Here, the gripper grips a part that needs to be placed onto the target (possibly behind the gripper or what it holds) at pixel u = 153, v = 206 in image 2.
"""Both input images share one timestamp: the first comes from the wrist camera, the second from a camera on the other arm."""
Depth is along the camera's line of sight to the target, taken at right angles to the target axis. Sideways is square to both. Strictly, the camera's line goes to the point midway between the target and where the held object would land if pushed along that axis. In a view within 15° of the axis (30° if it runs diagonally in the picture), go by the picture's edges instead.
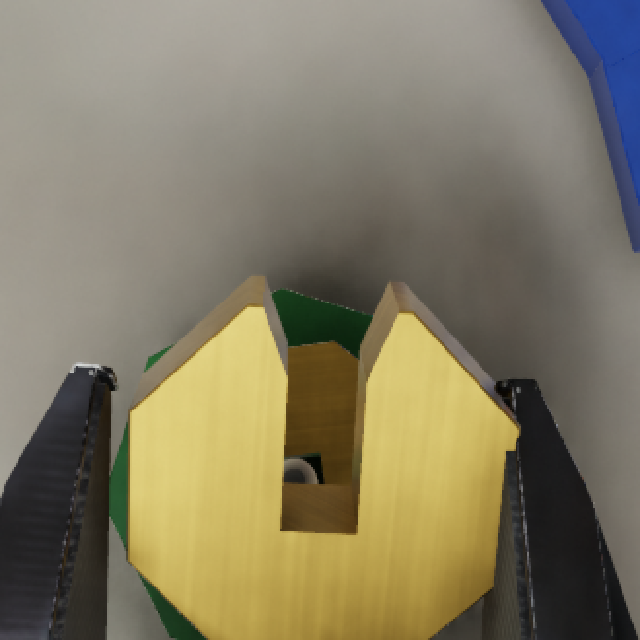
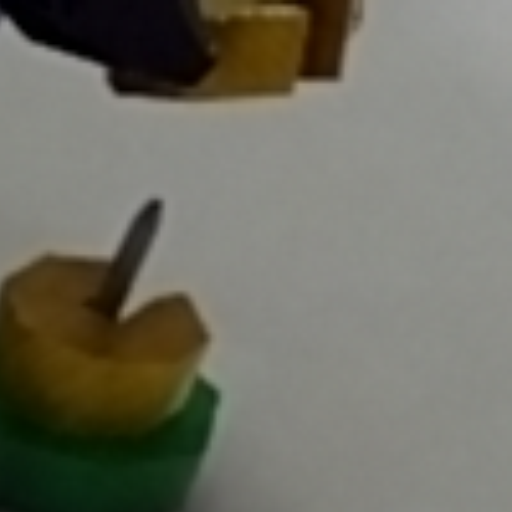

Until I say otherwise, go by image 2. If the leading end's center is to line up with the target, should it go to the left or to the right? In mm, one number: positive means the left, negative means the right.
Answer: 1.0
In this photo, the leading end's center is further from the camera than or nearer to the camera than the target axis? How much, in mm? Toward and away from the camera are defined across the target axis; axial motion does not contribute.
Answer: Nearer, 3.8 mm
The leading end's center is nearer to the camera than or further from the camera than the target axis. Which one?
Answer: Nearer
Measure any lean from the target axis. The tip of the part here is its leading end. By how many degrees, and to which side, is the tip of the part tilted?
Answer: 19° to the right
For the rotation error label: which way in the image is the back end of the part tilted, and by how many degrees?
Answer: Left, 19°
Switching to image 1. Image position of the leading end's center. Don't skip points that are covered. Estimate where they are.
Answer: (318, 451)
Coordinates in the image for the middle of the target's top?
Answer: (293, 480)
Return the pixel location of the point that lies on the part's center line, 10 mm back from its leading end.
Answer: (319, 485)
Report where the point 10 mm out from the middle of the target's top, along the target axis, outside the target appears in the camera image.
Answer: (292, 479)
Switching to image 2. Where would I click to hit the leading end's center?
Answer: (221, 80)
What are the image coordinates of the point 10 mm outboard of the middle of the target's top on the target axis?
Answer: (181, 148)
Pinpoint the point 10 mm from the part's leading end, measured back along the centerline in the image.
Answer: (232, 16)
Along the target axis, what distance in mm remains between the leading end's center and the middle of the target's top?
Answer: 23.5 mm
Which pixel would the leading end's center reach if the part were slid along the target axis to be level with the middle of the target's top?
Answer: (155, 216)
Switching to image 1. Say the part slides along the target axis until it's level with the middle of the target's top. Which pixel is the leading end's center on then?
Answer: (318, 458)
